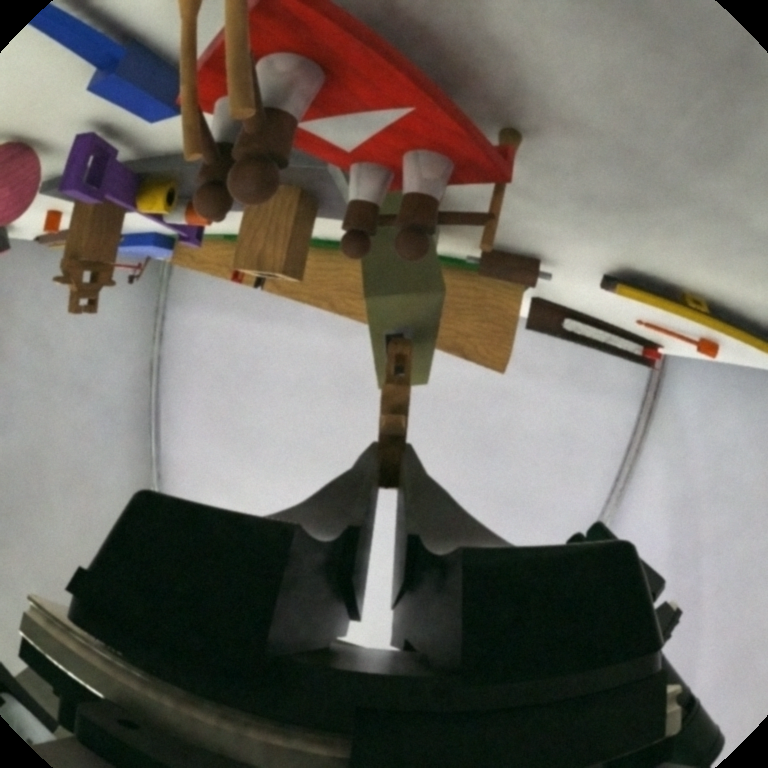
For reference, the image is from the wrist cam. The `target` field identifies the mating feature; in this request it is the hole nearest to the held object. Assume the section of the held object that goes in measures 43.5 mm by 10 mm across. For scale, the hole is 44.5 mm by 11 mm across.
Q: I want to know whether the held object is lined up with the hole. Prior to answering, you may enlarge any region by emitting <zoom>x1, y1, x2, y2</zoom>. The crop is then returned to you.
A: <zoom>200, 190, 560, 550</zoom>
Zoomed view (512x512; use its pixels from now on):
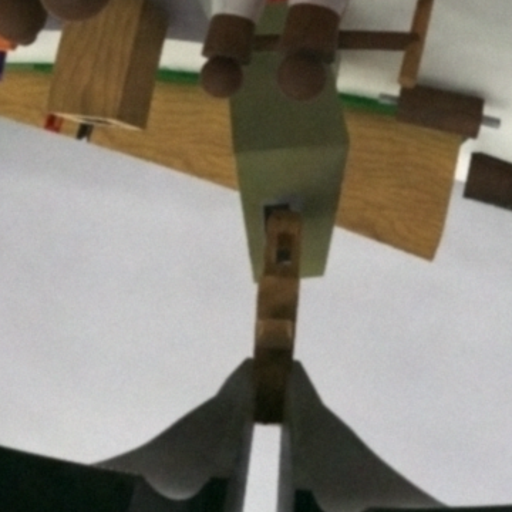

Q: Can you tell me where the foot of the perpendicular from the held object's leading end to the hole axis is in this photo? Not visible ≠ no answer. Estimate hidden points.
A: [282, 242]

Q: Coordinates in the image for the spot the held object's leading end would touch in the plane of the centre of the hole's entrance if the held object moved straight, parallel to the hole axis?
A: [285, 212]

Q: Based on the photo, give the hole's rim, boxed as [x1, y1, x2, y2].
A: [263, 201, 300, 263]

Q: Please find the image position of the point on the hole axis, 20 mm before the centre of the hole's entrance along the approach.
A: [289, 292]

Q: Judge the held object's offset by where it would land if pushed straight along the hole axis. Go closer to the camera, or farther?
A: Farther.

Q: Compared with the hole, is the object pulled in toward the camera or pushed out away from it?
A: Pulled in

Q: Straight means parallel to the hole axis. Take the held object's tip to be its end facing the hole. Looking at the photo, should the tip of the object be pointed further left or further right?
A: It should be pointed further left.

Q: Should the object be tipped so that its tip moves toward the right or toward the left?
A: Its tip should move toward the left.

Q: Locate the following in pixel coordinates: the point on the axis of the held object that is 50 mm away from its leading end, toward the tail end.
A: [271, 386]

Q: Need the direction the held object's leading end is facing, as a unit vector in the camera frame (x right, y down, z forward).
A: [0.09, -0.94, 0.32]

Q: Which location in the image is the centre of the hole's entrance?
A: [282, 236]

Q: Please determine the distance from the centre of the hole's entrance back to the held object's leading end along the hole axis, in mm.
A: 2.2 mm

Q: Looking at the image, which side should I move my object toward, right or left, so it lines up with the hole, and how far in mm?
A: Left, 2.0 mm

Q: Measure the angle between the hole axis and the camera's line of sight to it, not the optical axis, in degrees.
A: 64.4°

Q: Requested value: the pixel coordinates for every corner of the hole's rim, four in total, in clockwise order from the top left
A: [263, 205], [300, 201], [296, 260], [267, 263]

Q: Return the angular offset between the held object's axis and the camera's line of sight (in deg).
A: 64.3°

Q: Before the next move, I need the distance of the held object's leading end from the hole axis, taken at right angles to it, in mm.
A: 16.9 mm

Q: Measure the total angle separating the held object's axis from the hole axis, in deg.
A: 11.2°
